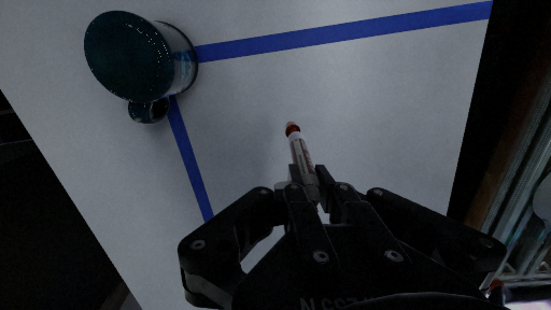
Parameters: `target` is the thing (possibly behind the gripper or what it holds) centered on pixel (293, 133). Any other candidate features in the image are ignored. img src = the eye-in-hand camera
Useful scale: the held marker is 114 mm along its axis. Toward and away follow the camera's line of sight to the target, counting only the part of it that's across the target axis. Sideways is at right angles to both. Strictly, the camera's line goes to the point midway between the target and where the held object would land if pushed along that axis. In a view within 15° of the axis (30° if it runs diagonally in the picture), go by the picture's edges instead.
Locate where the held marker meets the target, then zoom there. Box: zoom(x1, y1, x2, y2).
zoom(230, 80, 340, 190)
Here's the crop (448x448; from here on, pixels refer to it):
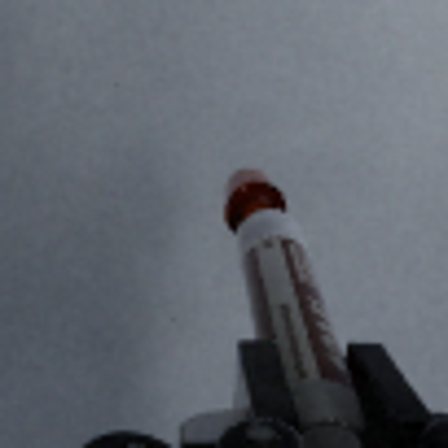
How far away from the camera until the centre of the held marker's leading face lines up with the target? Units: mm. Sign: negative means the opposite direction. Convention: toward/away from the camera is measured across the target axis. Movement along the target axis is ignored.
0.2
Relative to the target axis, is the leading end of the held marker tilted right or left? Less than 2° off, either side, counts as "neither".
right
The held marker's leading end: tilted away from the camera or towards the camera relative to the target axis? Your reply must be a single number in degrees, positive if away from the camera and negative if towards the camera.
-5
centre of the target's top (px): (258, 216)
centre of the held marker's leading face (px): (268, 238)
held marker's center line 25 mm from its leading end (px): (279, 281)
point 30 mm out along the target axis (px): (271, 250)
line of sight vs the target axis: 19°
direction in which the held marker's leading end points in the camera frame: [-0.03, -0.49, 0.87]
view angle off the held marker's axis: 26°
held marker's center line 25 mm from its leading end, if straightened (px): (281, 272)
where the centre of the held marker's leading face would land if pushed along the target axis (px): (259, 215)
